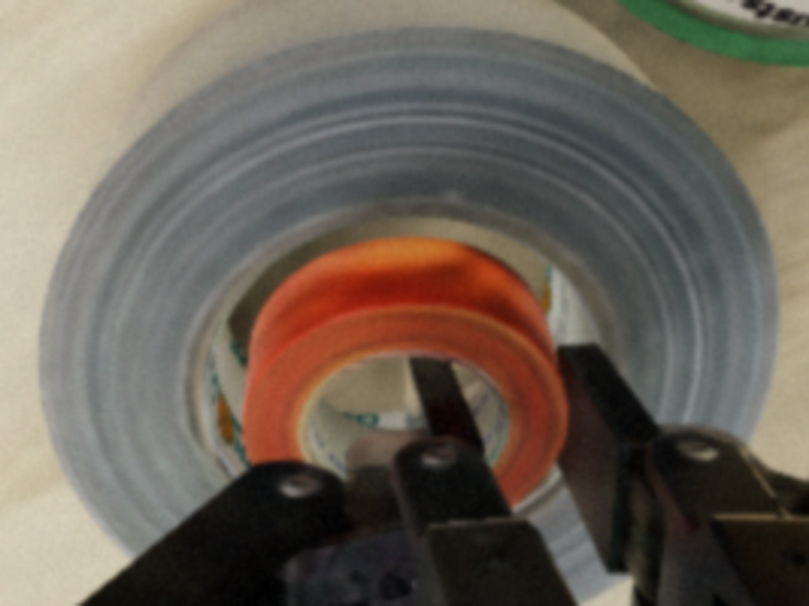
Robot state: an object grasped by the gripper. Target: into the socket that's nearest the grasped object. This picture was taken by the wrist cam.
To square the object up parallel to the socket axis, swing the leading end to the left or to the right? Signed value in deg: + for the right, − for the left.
-1
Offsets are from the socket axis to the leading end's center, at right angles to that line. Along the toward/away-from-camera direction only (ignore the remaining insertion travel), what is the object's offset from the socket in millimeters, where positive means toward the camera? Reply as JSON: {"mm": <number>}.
{"mm": 11.4}
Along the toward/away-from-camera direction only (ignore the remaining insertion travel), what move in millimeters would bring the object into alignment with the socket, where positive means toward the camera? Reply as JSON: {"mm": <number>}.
{"mm": -11.4}
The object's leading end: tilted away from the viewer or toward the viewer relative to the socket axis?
Toward
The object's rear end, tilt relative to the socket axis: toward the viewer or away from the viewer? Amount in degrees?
Away, 5 deg
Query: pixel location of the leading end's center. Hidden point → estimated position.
(399, 361)
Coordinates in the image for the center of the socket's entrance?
(402, 398)
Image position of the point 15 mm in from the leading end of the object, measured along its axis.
(405, 418)
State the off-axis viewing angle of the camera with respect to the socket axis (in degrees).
36 deg
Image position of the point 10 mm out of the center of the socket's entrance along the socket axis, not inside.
(407, 430)
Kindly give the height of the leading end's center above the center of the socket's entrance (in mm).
4.4 mm
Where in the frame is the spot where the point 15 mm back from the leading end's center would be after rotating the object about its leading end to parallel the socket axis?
(406, 411)
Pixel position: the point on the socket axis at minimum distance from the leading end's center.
(404, 412)
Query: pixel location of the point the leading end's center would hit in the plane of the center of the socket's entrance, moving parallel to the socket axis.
(396, 348)
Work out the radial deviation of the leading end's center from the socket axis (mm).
11.4 mm
